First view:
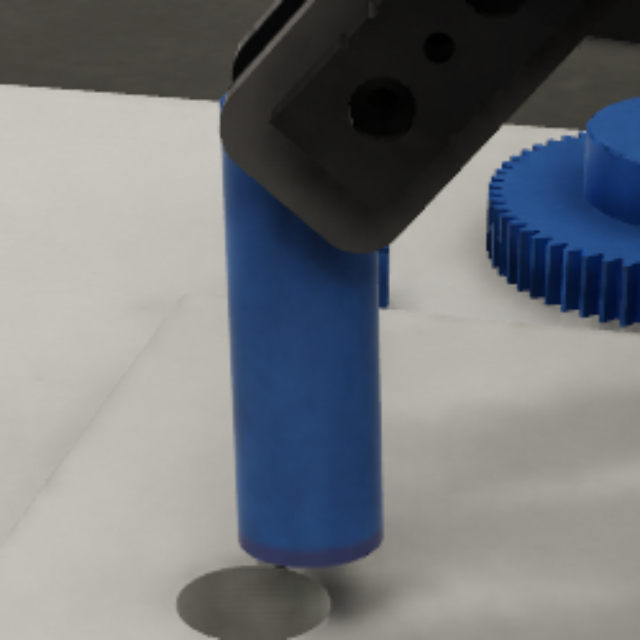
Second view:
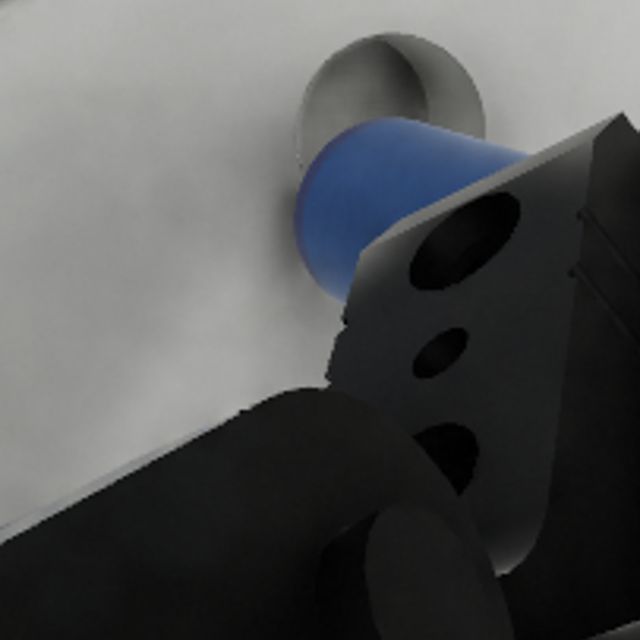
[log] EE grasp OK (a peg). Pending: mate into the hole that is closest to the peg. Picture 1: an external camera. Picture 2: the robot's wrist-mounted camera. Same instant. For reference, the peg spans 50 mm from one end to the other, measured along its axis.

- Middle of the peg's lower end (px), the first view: [310, 541]
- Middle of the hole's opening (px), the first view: [253, 602]
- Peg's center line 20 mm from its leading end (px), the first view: [305, 369]
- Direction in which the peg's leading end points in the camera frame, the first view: [0.05, 0.94, 0.33]
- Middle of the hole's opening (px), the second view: [393, 134]
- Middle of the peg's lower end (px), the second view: [384, 214]
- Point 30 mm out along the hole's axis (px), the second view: [539, 170]
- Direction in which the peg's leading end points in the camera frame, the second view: [-0.54, -0.22, 0.81]
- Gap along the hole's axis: 6.5 mm
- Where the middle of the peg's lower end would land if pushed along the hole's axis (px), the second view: [359, 204]
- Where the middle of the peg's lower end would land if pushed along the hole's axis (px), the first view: [310, 593]
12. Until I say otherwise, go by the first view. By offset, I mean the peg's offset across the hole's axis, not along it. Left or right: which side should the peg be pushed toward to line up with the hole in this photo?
left
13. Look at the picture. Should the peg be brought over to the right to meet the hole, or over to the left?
left
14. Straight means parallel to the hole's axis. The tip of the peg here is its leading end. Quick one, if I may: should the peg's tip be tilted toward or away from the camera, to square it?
Away
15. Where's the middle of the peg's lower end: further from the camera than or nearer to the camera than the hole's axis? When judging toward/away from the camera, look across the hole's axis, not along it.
Further
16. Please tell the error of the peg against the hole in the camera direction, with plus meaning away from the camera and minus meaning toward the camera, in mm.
+2.1 mm
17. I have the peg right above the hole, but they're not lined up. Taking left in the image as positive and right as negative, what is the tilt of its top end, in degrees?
2°
